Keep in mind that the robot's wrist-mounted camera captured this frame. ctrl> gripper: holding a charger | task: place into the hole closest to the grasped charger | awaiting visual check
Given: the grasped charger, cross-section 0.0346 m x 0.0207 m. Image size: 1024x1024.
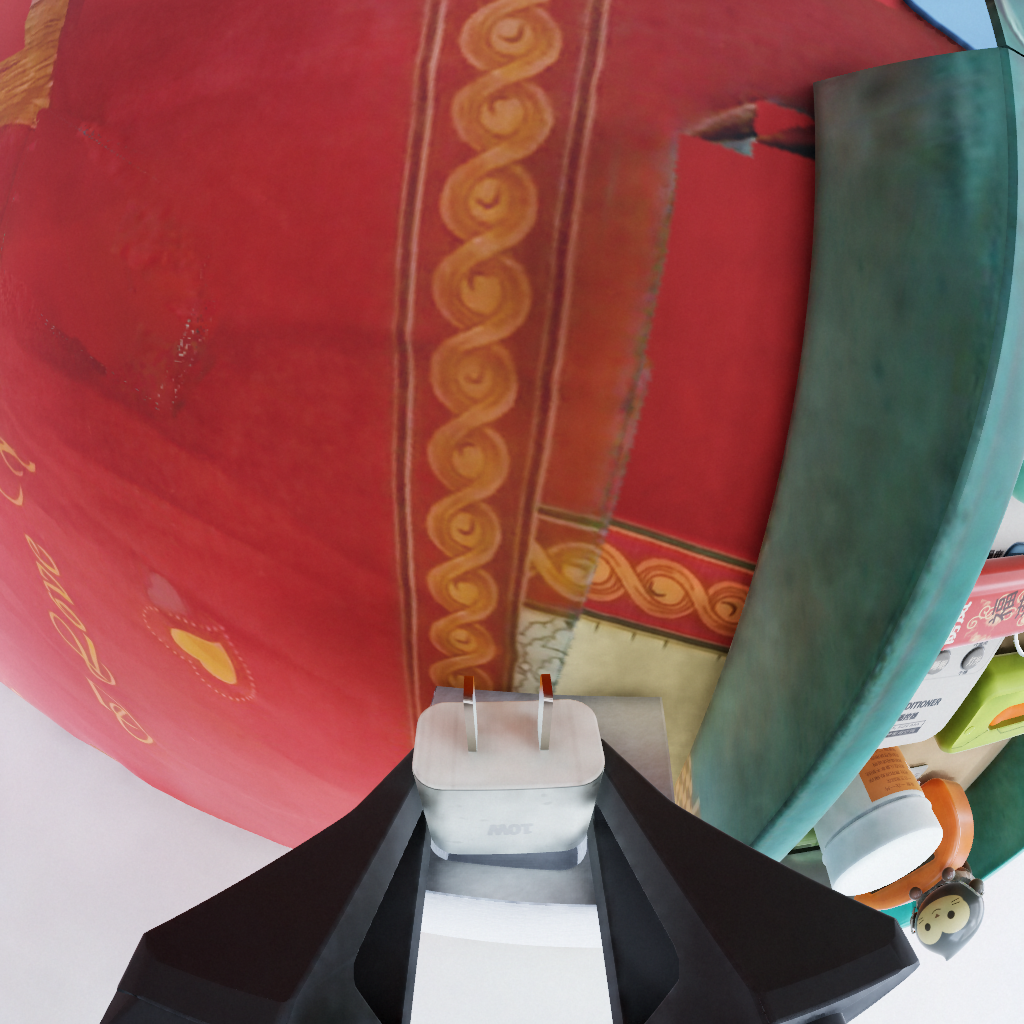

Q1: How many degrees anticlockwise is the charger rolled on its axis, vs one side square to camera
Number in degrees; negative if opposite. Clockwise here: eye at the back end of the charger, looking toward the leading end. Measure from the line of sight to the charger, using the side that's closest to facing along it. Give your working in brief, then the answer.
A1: Across its leading end, its midline runs from (432, 815) to (584, 811)
Square to the camera, that would run from (432, 814) to (584, 813)
So it's rolled about 2° anticlockwise
=> 2

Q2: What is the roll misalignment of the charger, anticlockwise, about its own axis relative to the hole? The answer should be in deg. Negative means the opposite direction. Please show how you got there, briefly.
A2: Across its leading end, its midline runs from (432, 815) to (584, 811)
Matched to the hole, that would run from (433, 807) to (584, 820)
So it's rolled about 8° anticlockwise
=> 8

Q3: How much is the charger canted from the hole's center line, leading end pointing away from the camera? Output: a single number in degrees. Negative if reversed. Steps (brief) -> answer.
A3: Leading end at (508, 816)
30 mm back along its center line: (508, 742)
If it were straight, that would be at (504, 746)
The difference has a component of 3.3 px further from the camera
At about 4.38 px/mm, that's 3.3 / 4.38 = 0.8 mm
Its back end leans asin(0.8 / 30) = 2° that way, so its leading end points nearer to the camera
=> -2

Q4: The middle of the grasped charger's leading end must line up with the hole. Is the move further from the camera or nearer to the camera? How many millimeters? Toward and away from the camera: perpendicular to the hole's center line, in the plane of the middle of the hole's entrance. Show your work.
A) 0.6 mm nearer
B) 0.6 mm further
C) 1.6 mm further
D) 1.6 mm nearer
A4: Leading end at (508, 816), hole at (509, 825)
Gap along the axis ≈ 2.0 mm
Pushed straight in, it lands at (508, 819)
Its miss has a component of 5.8 px further from the camera
Scale that way ≈ 3.72 px/mm
Offset = 5.8 / 3.72 = 1.6 mm
=> D

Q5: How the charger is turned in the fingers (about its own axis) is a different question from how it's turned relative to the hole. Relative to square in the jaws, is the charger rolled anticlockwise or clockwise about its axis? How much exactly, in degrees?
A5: anticlockwise, 1°

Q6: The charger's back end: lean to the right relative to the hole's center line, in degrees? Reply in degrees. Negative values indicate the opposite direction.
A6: 1

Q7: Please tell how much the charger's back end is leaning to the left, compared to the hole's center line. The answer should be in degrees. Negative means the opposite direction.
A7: -1

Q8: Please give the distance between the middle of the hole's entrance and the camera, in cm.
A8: 12.2 cm

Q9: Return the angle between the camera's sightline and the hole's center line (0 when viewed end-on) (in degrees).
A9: 25°

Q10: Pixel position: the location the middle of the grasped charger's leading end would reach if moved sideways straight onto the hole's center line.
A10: (509, 821)
